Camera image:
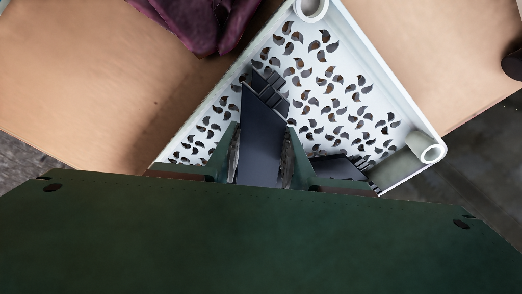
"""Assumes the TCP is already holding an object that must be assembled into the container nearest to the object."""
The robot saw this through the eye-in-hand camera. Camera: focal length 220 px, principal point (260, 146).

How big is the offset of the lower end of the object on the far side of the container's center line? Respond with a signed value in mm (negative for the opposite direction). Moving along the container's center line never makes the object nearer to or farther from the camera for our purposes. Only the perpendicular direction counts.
+1.6

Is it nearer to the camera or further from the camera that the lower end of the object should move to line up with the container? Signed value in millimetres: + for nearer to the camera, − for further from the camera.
+1.6
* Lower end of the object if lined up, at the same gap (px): (254, 203)

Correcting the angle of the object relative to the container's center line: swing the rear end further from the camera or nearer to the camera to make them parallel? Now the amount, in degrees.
2.9° further

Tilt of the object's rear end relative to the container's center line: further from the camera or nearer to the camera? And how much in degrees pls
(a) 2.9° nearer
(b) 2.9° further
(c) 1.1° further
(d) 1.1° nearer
a
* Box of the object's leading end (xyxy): [129, 68, 388, 278]

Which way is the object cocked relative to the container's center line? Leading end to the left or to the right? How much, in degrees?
0.6° right
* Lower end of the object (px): (253, 204)
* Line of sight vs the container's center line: 45.3°
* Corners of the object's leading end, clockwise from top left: (252, 68), (388, 195), (254, 278), (129, 212)
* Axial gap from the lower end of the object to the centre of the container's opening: 11.2 mm
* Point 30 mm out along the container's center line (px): (253, 220)

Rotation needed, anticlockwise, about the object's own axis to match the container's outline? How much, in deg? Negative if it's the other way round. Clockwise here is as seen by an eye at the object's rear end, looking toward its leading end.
-0.4

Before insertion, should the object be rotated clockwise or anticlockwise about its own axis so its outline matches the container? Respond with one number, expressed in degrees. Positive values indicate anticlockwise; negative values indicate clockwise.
-0.4
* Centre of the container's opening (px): (254, 194)
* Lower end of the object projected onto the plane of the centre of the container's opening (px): (254, 195)
